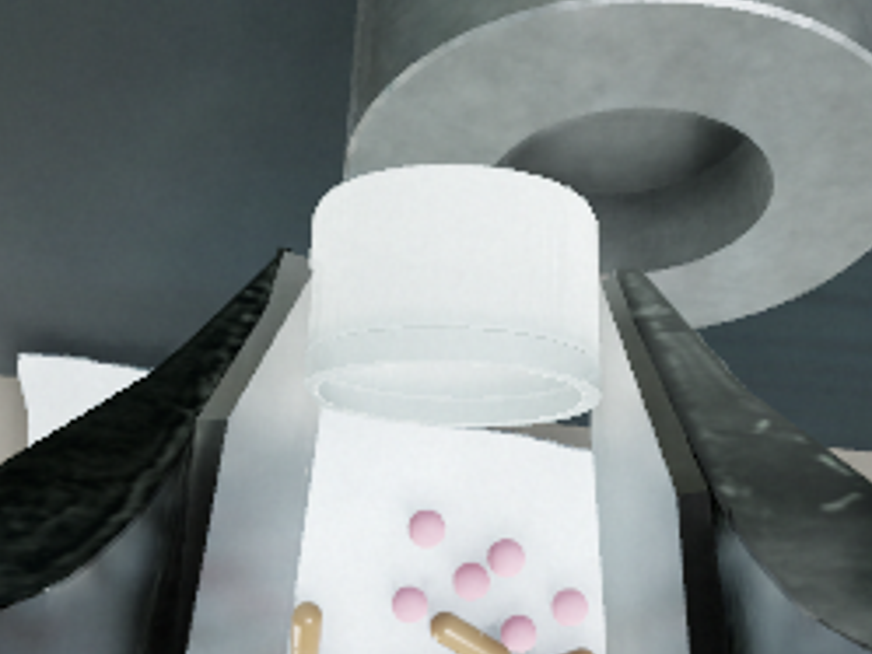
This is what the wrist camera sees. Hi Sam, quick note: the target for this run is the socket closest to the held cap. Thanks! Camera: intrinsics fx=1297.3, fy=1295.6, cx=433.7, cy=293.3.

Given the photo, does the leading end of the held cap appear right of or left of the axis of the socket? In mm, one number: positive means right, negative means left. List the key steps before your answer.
Leading end at [454, 214], socket at [625, 199]
Gap along the axis ≈ 4.4 mm
Pushed straight in, it lands at [455, 182]
Its miss has a component of 169.6 px left
Scale that way ≈ 8.78 px/mm
Offset = 169.6 / 8.78 = 19.3 mm
Answer: -19.3
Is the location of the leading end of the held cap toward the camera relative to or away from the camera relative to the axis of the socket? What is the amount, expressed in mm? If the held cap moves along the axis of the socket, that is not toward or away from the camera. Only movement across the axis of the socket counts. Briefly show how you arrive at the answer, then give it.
Leading end at [454, 214], socket at [625, 199]
Gap along the axis ≈ 4.4 mm
Pushed straight in, it lands at [455, 182]
Its miss has a component of 20.6 px toward the camera
Scale that way ≈ 5.16 px/mm
Offset = 20.6 / 5.16 = 4.0 mm
Answer: toward, 4.0 mm
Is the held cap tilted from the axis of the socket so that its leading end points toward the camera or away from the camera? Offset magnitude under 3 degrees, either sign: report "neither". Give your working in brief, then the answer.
Leading end at [454, 214]
20 mm back along its center line: [448, 388]
If it were straight, that would be at [451, 371]
The difference has a component of 21.6 px away from the camera
At about 4.47 px/mm, that's 21.6 / 4.47 = 4.8 mm
Its rear end leans asin(4.8 / 20) = 14° that way, so its leading end points toward the camera
Answer: toward
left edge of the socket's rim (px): [481, 202]
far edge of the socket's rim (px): [619, 276]
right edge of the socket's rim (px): [772, 195]
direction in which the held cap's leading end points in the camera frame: [0.04, -0.95, 0.30]
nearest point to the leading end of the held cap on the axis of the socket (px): [627, 230]
